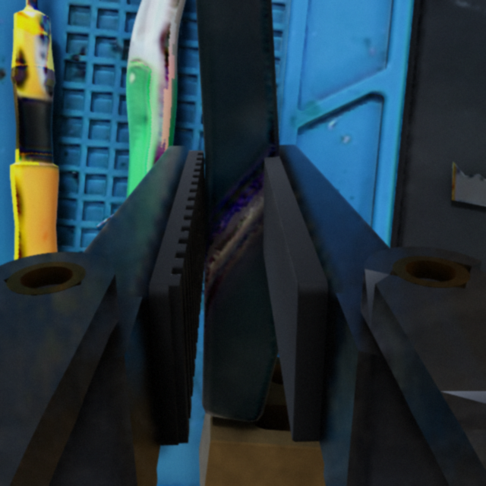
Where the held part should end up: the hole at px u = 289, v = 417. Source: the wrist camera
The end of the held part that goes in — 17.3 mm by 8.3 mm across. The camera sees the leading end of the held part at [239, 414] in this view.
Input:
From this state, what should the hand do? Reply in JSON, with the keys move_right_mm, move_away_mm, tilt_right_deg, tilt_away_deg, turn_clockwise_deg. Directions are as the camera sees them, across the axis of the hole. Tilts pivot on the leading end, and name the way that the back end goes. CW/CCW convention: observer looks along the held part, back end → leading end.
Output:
{"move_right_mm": 12.4, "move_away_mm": 5.7, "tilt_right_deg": 8, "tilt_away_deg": 1, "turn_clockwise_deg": -3}
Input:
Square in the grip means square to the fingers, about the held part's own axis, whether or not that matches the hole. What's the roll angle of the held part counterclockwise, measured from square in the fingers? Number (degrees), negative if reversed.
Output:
-2
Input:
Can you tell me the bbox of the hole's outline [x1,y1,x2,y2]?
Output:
[251, 403, 327, 433]
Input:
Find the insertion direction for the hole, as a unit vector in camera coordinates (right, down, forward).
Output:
[-0.12, 0.93, 0.35]
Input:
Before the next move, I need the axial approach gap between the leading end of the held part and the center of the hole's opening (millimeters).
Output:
3 mm
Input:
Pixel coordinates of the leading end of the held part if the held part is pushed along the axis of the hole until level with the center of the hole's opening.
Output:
[237, 423]
